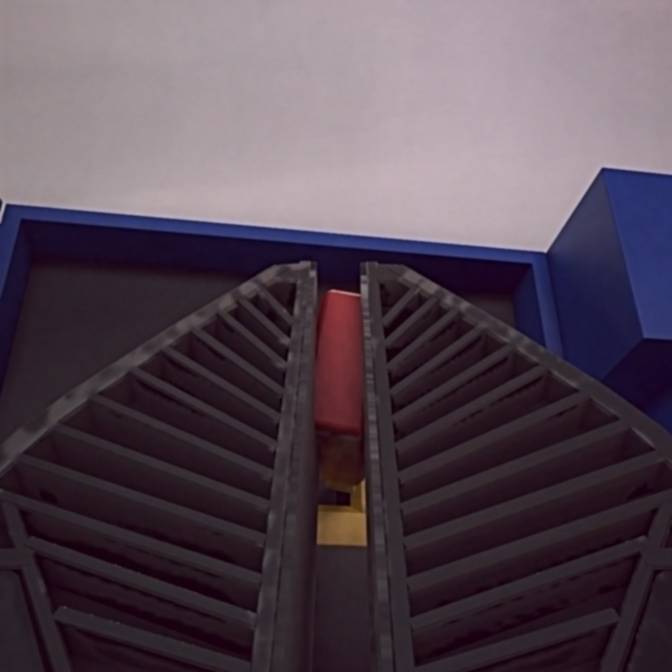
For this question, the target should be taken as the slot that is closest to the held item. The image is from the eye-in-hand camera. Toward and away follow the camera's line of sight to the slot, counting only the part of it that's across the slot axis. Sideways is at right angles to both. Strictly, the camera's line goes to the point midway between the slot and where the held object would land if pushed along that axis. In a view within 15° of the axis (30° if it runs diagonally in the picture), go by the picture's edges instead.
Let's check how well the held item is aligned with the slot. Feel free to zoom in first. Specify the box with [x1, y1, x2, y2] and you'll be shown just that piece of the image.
[220, 320, 550, 650]
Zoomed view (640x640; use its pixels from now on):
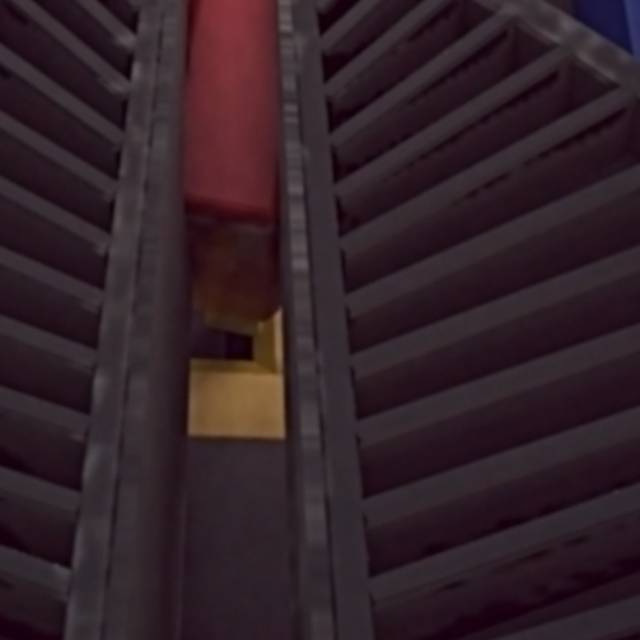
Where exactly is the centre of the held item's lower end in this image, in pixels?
(246, 262)
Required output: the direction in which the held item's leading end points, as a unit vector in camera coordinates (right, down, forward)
[0.02, 0.39, 0.92]
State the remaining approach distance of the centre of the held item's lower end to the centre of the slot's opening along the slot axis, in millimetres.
3 mm
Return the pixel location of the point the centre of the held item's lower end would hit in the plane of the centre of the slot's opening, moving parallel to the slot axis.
(240, 274)
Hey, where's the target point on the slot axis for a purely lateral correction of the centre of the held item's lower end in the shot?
(225, 265)
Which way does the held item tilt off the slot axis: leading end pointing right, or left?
Right
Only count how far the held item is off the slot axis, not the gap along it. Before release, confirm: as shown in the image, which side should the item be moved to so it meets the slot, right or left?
Left
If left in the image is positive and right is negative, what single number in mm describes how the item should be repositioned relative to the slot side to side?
+1 mm
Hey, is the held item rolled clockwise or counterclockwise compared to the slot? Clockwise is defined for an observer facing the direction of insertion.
Clockwise
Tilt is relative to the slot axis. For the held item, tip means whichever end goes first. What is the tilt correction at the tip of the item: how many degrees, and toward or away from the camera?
11° toward the camera
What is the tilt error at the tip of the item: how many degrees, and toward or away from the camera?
11° away from the camera
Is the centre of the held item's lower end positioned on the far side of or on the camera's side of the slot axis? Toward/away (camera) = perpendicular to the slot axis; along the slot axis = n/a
Far side
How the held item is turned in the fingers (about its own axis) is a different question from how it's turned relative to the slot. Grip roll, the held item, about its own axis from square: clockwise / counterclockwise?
Clockwise
